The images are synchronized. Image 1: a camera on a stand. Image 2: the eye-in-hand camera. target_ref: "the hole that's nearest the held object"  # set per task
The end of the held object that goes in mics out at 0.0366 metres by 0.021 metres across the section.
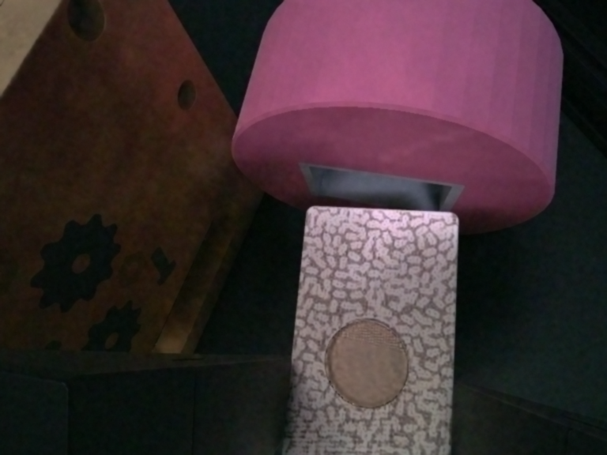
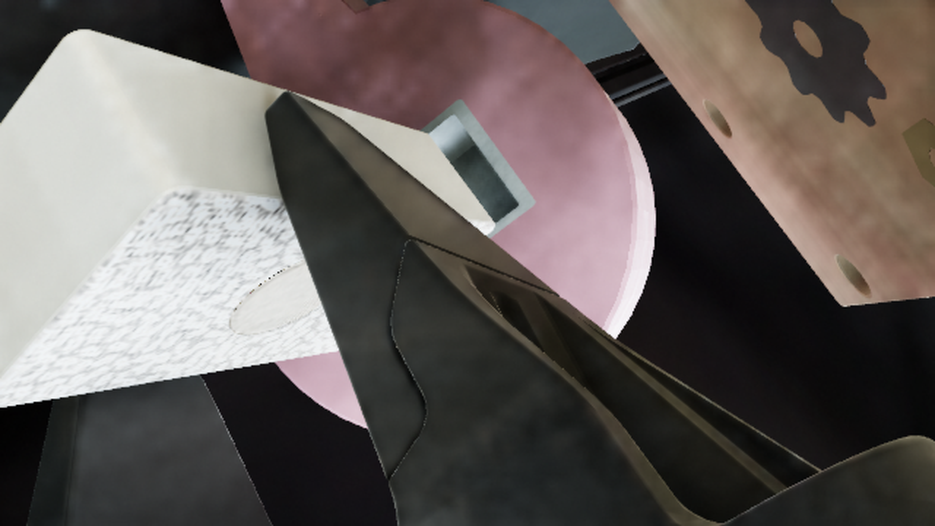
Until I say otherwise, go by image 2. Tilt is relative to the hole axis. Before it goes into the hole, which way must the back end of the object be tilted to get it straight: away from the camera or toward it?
The back end must be tilted 7° toward the camera.
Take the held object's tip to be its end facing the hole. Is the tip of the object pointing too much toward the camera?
Yes
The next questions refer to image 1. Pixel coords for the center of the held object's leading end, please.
(381, 217)
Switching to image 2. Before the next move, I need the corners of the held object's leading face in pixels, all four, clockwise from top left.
(303, 259), (433, 133), (499, 225), (358, 348)
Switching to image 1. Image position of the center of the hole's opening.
(377, 191)
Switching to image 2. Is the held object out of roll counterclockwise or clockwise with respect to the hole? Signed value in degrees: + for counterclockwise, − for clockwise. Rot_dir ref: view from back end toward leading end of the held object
+3
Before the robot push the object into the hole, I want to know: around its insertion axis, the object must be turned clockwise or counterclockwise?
Clockwise
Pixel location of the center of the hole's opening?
(411, 217)
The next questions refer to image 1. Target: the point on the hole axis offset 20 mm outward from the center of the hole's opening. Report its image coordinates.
(364, 258)
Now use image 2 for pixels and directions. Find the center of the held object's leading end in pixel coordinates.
(394, 243)
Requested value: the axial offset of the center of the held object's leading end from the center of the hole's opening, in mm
9.0 mm
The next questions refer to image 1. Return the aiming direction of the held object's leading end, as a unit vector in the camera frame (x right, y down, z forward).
[0.11, -0.98, 0.18]
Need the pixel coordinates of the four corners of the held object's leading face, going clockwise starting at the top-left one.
(307, 204), (460, 211), (447, 229), (321, 221)
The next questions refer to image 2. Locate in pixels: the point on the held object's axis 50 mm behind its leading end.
(177, 233)
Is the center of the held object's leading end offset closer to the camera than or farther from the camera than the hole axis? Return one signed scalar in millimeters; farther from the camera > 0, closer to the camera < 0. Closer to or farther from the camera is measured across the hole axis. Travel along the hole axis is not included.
-1.0
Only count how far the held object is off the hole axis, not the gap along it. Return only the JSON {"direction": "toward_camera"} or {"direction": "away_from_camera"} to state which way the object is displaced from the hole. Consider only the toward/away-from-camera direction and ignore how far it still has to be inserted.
{"direction": "toward_camera"}
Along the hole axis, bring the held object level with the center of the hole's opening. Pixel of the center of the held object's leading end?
(414, 244)
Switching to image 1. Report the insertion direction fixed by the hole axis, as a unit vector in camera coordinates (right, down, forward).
[0.22, -0.95, 0.24]
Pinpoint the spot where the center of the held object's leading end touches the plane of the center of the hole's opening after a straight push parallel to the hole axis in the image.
(386, 186)
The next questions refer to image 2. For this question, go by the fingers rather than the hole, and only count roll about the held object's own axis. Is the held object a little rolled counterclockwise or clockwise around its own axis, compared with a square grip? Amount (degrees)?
Counterclockwise, 1°
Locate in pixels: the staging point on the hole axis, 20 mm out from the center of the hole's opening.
(364, 211)
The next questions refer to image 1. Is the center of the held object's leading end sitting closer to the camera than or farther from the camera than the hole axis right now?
Closer
